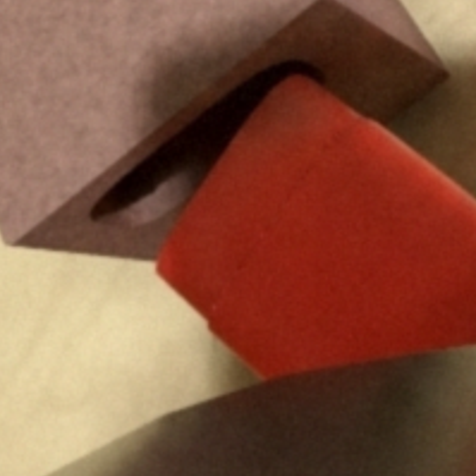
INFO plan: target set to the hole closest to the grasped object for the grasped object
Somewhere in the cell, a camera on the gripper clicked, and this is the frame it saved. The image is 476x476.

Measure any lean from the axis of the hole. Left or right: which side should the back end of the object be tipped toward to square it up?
Left
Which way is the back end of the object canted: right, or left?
It's canted right.
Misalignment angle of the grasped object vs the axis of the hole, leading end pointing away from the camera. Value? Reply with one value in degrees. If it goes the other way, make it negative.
3
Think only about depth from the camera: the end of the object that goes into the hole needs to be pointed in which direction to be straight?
Toward the camera
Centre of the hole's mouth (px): (208, 147)
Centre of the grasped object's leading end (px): (234, 176)
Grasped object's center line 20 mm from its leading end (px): (323, 251)
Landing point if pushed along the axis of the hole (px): (216, 142)
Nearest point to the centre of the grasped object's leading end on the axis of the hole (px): (226, 180)
